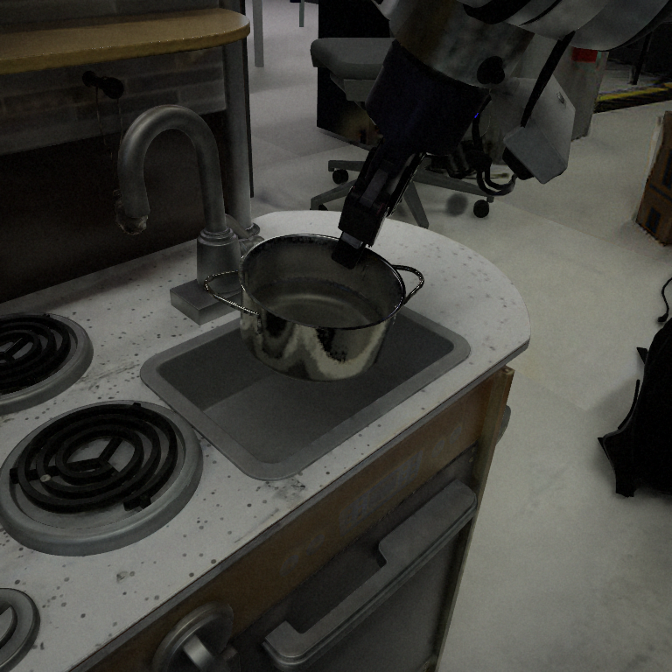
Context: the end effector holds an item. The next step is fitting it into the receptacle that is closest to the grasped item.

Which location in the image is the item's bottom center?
(312, 339)
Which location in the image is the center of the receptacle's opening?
(312, 355)
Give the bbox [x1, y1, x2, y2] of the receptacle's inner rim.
[150, 280, 461, 469]
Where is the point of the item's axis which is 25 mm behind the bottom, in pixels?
(316, 315)
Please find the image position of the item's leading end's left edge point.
(248, 331)
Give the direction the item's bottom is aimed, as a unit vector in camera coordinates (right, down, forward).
[-0.16, 0.77, 0.62]
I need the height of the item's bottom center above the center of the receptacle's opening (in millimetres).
33
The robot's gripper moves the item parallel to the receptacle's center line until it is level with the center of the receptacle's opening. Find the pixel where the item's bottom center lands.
(311, 370)
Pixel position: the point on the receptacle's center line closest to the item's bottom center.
(312, 324)
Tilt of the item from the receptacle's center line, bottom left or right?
Left
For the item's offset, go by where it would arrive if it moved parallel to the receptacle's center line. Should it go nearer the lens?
No
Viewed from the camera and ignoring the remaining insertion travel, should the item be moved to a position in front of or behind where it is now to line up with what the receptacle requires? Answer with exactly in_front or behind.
behind
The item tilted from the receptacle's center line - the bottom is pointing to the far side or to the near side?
Far side
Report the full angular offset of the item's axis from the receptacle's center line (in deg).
9
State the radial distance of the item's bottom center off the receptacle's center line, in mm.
22
